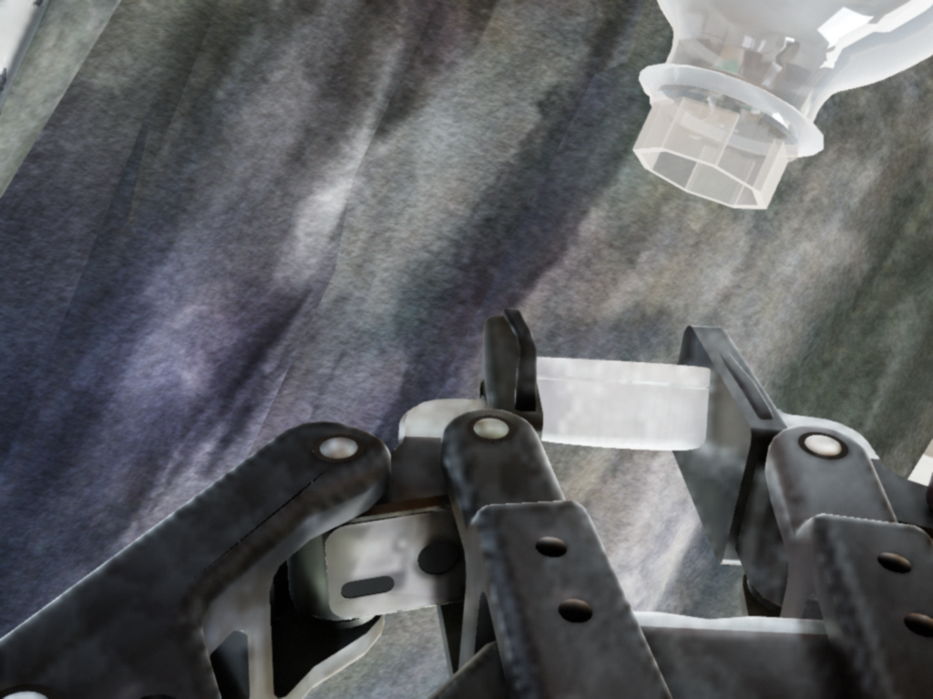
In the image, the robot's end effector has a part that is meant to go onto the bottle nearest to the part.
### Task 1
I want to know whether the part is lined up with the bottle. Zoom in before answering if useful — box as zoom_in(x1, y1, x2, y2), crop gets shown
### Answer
zoom_in(373, 60, 933, 620)
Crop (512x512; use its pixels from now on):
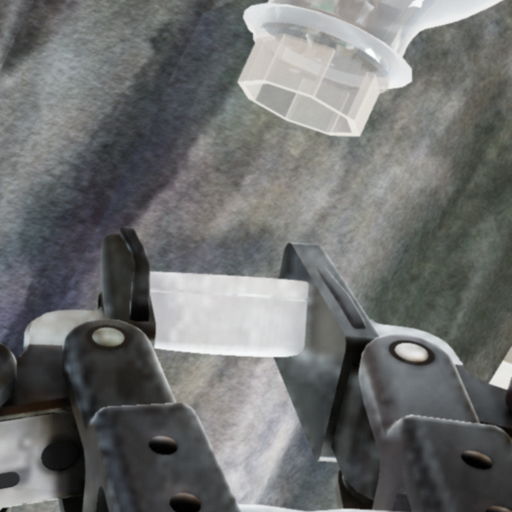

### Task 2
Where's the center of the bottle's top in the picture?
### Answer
(298, 109)

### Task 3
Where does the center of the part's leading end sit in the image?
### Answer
(221, 276)

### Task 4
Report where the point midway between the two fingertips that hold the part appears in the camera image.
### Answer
(204, 287)

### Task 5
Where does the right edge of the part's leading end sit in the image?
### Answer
(308, 282)

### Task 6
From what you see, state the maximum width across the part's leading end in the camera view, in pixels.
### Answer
173 px

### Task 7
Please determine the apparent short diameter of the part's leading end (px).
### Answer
3 px

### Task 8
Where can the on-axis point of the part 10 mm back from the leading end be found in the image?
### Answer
(217, 336)

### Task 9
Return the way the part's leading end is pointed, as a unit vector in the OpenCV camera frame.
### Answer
[0.06, -1.00, 0.02]

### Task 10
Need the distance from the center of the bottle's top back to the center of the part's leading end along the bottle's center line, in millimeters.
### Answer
32.9 mm

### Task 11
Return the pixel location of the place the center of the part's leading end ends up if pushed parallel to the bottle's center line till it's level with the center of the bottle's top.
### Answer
(301, 98)

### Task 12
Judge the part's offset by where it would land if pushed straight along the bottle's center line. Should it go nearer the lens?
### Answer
No

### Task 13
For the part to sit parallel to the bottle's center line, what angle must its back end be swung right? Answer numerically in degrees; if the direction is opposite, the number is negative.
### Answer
-21

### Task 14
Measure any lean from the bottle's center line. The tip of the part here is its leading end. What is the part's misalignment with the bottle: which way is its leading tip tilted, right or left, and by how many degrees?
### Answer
Left, 21 degrees

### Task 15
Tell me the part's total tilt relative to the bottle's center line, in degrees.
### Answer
21 degrees
